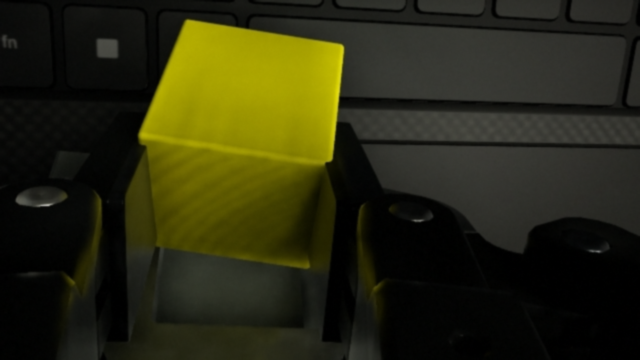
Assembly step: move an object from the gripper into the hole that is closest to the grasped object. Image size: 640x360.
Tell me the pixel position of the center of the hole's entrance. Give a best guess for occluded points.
[241, 253]

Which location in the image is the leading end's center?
[245, 195]

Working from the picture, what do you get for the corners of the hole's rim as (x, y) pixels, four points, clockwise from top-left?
[167, 187], [312, 198], [326, 329], [150, 322]

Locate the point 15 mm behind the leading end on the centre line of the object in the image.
[248, 143]

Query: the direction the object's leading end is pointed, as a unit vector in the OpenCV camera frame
[-0.13, 0.65, 0.75]

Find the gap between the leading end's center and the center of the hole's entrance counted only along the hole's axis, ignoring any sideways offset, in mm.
3.5 mm

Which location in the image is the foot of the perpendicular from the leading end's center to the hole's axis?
[243, 241]

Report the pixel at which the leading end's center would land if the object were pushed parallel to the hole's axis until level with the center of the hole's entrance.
[243, 207]

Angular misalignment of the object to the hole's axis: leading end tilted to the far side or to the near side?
far side

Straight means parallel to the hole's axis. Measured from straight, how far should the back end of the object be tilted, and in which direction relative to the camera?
5°, away from the camera

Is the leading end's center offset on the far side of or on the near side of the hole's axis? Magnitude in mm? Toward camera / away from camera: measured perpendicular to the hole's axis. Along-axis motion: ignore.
far side, 11.7 mm

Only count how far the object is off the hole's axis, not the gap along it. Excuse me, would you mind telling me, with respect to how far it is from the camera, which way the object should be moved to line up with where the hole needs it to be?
Nearer the camera

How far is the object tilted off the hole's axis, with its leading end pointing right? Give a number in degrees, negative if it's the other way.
4

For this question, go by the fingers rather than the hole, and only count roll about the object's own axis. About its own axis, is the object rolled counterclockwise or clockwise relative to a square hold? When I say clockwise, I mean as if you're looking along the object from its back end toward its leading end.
clockwise

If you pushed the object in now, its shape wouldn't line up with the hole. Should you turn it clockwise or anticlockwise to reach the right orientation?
Turn it anticlockwise.

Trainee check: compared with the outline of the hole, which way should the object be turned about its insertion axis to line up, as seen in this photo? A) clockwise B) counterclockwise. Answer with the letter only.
B

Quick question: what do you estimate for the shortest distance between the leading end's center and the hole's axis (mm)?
11.8 mm
